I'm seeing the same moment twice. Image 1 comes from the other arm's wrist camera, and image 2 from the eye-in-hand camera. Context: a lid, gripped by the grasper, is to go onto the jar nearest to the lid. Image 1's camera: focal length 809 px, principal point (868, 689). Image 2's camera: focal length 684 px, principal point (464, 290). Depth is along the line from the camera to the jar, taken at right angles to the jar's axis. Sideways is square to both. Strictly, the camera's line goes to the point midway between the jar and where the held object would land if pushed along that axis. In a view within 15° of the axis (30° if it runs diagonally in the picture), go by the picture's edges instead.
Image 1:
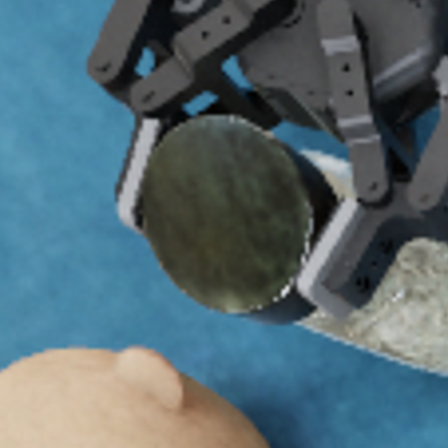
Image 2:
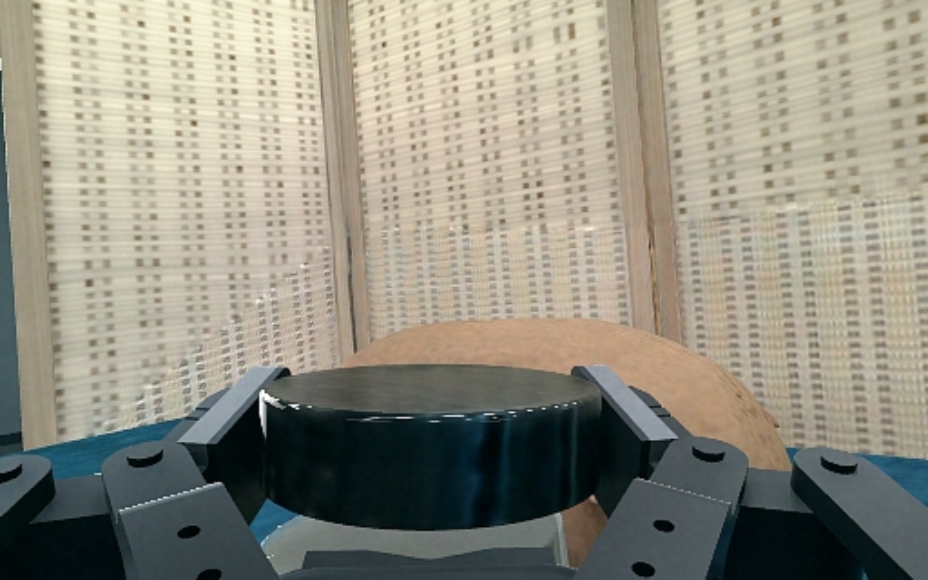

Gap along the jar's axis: 9.3 mm
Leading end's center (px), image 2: (431, 471)
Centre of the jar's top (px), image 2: (411, 525)
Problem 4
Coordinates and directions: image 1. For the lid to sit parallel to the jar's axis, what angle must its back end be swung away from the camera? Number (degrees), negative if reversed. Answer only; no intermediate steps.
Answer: -5.4
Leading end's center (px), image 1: (265, 233)
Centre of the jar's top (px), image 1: (296, 238)
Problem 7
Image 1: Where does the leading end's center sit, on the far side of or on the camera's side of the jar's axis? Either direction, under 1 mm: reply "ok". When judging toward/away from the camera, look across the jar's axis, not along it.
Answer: Far side
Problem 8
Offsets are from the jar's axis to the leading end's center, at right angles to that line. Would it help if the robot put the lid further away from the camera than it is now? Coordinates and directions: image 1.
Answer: No
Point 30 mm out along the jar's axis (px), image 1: (236, 211)
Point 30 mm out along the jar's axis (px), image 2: (397, 369)
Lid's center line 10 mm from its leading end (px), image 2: (431, 420)
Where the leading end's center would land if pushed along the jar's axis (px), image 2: (435, 518)
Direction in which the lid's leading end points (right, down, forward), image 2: [0.00, 1.00, 0.01]
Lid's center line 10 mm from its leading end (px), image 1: (242, 223)
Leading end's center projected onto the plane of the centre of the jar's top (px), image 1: (282, 241)
